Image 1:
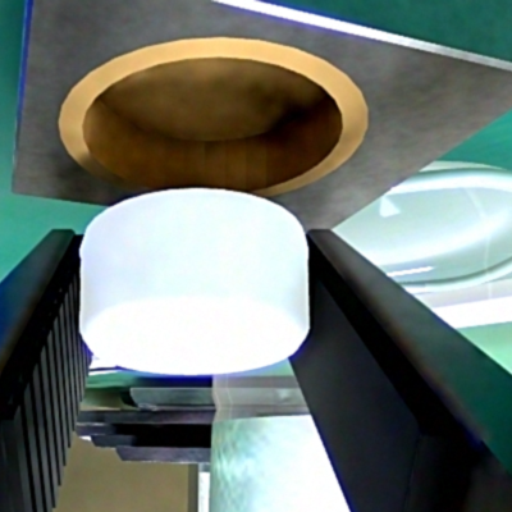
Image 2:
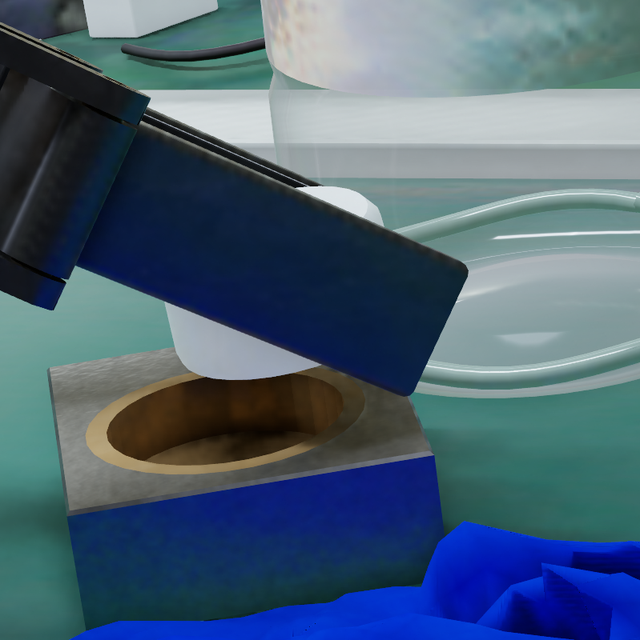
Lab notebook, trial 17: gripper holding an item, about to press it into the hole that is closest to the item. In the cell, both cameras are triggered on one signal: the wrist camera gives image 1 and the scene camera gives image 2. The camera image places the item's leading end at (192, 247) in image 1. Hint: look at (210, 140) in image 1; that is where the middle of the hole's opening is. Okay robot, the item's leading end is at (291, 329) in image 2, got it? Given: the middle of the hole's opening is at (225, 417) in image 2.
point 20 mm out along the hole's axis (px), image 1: (208, 273)
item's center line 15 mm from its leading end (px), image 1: (193, 335)
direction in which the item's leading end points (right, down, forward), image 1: [0.01, -0.97, 0.26]
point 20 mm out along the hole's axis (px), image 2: (207, 295)
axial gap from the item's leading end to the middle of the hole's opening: 12 mm
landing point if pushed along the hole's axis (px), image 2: (301, 400)
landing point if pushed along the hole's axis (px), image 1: (193, 178)
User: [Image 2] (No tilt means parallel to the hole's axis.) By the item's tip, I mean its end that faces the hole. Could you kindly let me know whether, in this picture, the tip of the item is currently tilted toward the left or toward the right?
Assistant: The tip is tilted toward the right.
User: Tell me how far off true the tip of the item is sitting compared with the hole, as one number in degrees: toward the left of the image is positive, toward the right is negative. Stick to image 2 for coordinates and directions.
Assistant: -6.2°
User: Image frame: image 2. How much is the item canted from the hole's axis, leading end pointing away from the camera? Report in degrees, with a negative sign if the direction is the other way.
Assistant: 0.9
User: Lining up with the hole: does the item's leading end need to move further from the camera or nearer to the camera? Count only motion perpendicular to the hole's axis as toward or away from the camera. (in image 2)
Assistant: nearer
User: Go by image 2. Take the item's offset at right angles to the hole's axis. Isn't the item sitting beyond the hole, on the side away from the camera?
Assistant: Yes
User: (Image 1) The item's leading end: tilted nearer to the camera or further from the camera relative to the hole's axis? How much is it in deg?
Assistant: further, 6.1 degrees
